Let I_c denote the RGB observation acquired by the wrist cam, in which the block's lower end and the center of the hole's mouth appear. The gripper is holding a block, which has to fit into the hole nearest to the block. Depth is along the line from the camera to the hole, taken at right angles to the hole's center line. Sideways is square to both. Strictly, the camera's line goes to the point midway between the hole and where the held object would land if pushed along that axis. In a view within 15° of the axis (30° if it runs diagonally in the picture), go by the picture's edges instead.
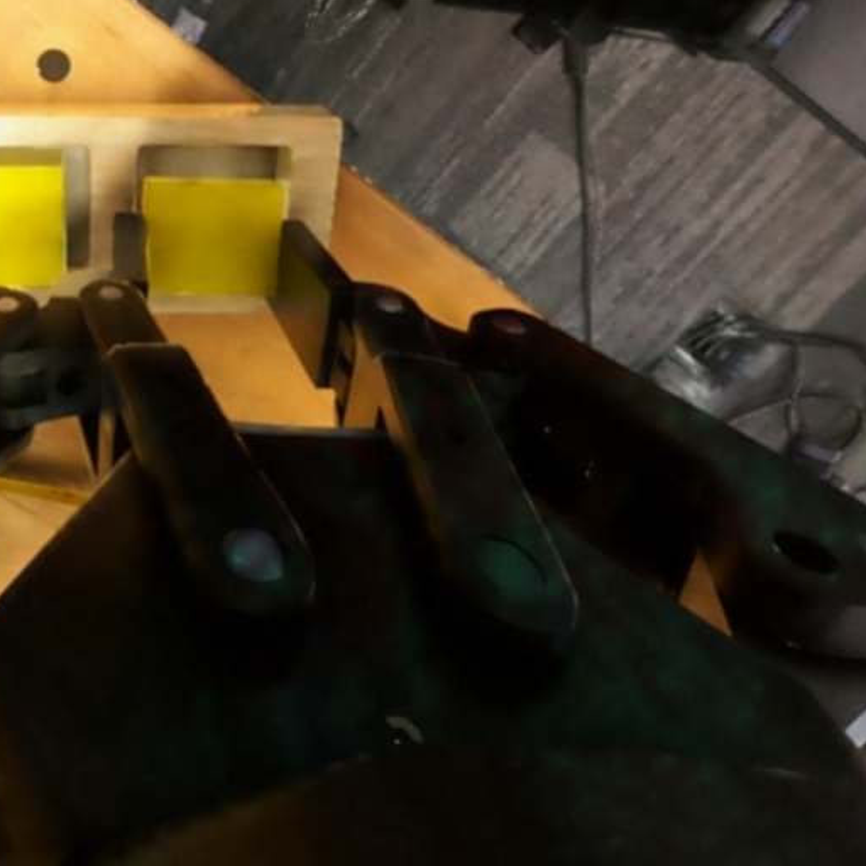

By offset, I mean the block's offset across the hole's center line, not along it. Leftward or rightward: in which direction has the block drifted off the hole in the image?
Leftward
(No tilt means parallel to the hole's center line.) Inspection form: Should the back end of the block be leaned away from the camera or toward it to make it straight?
The back end should be leaned 9° away from the camera.
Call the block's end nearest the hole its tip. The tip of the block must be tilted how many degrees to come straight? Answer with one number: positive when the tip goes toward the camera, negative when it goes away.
+9°
